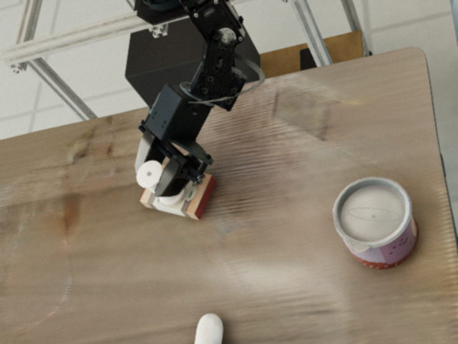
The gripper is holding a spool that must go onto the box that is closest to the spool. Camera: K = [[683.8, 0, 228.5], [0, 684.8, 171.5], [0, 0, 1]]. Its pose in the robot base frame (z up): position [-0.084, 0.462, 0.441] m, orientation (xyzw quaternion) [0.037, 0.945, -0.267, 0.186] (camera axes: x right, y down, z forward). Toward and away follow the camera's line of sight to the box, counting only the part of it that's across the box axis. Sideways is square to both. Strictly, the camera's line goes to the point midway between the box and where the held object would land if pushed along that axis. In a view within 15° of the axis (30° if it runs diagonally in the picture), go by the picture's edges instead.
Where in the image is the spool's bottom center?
[171, 192]

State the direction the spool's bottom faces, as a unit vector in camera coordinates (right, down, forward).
[0.39, 0.40, 0.83]

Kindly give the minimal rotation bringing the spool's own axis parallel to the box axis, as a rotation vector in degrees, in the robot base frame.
[6, -1, 0]

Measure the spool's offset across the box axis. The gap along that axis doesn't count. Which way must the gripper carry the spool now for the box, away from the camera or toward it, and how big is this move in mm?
Away from the camera, 5 mm.

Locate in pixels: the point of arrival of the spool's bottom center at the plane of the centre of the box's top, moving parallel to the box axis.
[173, 194]

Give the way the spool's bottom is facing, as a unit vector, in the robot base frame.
[-0.02, -0.10, -1.00]

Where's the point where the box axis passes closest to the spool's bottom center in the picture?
[172, 185]

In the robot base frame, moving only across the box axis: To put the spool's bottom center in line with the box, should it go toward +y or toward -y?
-y

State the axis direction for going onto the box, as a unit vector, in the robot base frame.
[0.00, 0.00, -1.00]

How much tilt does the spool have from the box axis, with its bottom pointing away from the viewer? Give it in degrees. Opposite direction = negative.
3

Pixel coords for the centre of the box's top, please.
[174, 187]

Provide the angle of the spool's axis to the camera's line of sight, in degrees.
37°
